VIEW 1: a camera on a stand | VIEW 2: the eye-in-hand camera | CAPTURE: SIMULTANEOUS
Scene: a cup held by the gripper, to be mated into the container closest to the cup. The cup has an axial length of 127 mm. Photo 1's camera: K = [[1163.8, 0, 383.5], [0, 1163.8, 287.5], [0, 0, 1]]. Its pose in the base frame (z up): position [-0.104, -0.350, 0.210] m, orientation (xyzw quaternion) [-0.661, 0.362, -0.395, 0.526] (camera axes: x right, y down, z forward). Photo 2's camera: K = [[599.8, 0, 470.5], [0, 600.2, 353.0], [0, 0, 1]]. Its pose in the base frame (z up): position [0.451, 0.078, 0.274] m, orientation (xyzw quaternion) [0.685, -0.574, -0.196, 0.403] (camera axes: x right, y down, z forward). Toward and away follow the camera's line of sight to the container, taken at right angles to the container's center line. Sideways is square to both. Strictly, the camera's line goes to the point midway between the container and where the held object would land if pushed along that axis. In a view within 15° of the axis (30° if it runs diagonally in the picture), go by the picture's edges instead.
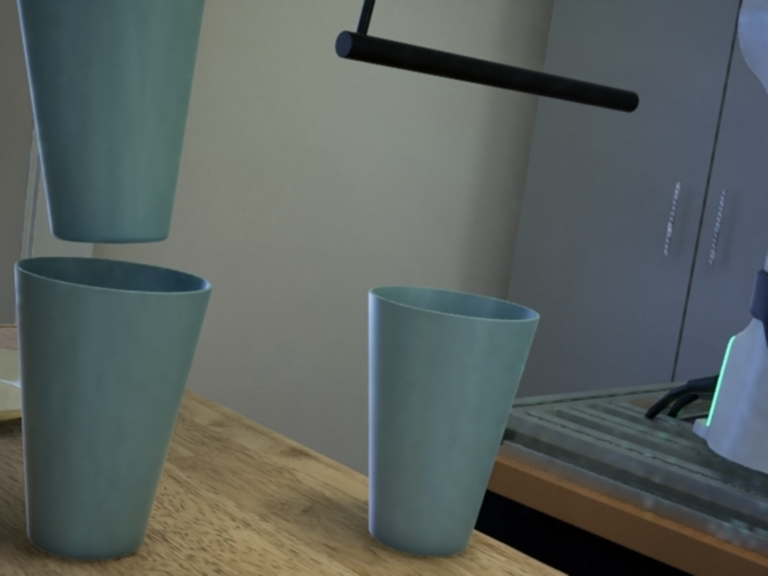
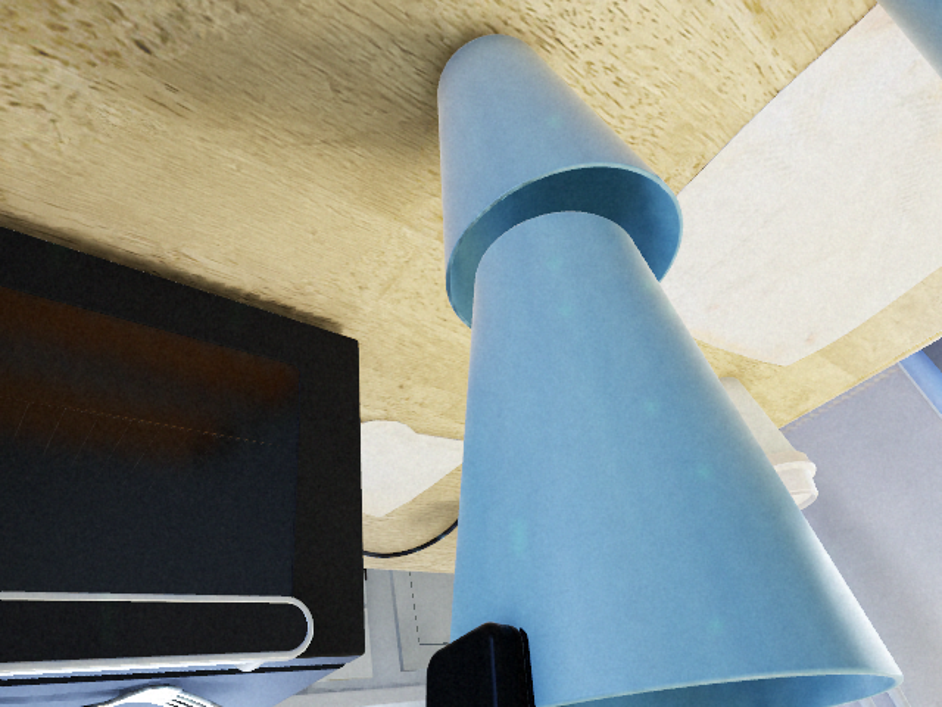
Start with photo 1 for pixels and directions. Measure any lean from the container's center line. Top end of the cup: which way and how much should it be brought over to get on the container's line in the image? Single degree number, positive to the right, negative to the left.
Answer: 5.9°
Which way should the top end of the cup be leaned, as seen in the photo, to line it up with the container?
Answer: Right
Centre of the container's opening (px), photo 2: [565, 268]
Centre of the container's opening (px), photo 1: [115, 273]
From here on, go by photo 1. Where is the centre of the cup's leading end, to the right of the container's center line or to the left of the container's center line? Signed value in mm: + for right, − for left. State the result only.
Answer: -3.9
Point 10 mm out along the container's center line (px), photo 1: [118, 252]
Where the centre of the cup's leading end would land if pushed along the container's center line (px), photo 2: [543, 244]
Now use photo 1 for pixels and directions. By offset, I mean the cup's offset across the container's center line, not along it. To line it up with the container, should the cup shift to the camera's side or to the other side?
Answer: the camera's side
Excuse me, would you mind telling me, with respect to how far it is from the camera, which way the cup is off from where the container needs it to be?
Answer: Too far from the camera
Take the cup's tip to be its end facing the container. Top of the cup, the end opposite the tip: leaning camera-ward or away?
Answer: Away
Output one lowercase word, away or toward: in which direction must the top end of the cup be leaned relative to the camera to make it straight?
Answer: toward
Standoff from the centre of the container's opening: 13.5 mm
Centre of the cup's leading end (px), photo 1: [110, 239]
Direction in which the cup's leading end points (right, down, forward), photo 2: [-0.09, -0.79, 0.61]
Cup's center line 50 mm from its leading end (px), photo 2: [584, 398]
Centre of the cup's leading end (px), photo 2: [554, 271]
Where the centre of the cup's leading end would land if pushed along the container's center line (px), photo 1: [107, 267]
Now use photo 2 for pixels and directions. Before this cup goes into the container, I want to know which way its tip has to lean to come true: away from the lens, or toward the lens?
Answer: Toward the lens
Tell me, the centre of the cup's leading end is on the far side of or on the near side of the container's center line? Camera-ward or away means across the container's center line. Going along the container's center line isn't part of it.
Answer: Near side
